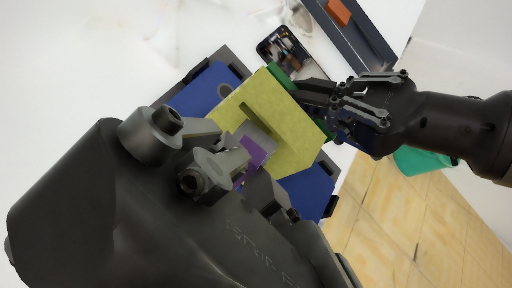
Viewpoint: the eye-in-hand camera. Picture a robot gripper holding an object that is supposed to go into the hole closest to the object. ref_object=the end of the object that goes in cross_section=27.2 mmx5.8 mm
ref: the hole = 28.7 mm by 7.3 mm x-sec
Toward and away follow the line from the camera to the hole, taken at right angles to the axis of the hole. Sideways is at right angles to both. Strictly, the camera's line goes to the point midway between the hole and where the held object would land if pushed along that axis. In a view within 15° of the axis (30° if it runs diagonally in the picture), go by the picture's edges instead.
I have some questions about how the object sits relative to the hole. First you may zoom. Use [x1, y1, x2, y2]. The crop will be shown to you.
[210, 80, 320, 190]
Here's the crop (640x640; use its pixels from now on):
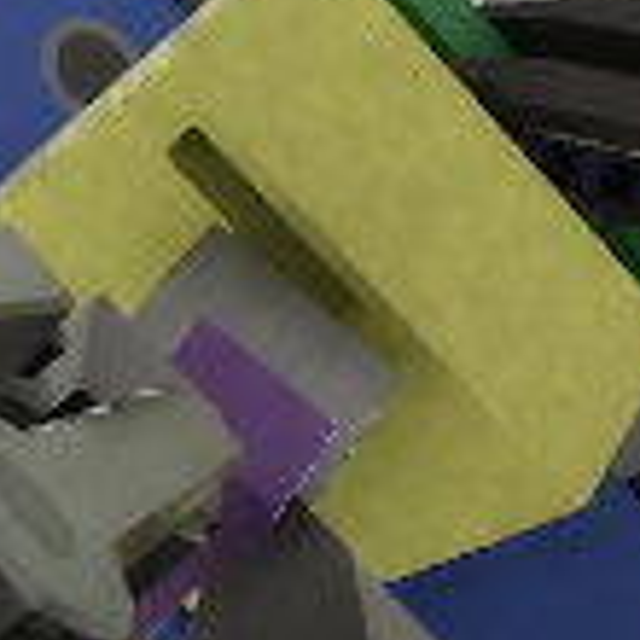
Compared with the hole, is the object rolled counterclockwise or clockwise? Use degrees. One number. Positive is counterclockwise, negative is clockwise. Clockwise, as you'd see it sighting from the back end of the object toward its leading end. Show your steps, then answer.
Across its leading end, its midline runs from (206, 230) to (393, 386)
Matched to the hole, that would run from (217, 219) to (380, 395)
So it's rolled about 11° counterclockwise
Answer: +11
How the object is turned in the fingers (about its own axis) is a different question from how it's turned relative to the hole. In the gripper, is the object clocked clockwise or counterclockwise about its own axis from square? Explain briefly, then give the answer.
Across its leading end, its midline runs from (206, 230) to (393, 386)
Square in the fingers, that would run from (218, 218) to (379, 395)
So it's rolled about 12° counterclockwise
Answer: Counterclockwise
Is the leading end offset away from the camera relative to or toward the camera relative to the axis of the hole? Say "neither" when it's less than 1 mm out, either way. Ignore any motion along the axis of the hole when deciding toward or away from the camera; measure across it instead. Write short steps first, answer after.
Leading end at (299, 308), hole at (266, 232)
Gap along the axis ≈ 2.1 mm
Pushed straight in, it lands at (308, 297)
Its miss has a component of 24.4 px away from the camera
Scale that way ≈ 5.85 px/mm
Offset = 24.4 / 5.85 = 4.2 mm
Answer: Away
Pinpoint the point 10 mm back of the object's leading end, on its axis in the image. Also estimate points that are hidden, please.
(257, 362)
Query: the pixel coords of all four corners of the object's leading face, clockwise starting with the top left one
(216, 216), (405, 374), (380, 397), (195, 244)
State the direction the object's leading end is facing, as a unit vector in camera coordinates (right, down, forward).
[0.47, -0.61, 0.64]
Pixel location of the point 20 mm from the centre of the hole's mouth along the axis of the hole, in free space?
(174, 344)
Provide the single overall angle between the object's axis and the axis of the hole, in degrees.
2°
